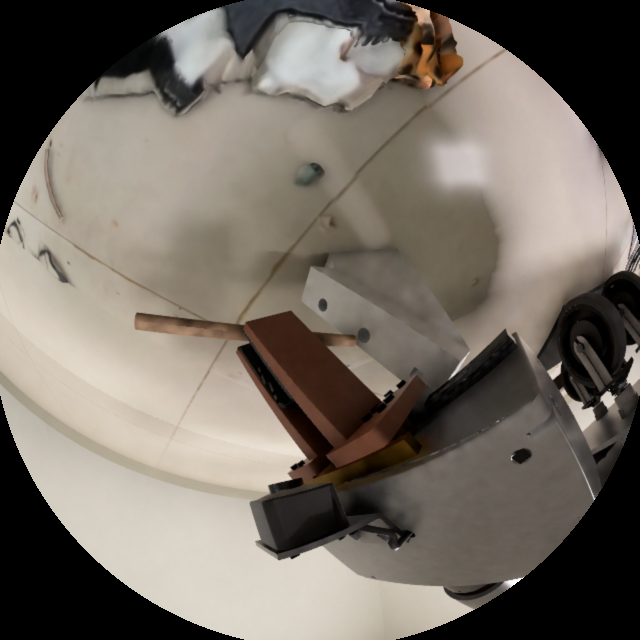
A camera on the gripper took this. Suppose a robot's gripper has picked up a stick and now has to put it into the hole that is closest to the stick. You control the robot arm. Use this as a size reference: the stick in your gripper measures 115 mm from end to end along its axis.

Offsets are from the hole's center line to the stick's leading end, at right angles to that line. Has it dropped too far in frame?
Yes
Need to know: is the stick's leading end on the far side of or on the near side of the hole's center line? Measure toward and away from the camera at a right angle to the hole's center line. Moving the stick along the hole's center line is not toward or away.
Far side
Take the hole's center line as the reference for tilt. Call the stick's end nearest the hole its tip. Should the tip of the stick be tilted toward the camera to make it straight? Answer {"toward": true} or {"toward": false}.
{"toward": false}
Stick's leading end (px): (353, 340)
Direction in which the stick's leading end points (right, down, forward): [0.85, 0.10, 0.52]
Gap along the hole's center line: 2.8 mm
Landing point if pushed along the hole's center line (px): (355, 339)
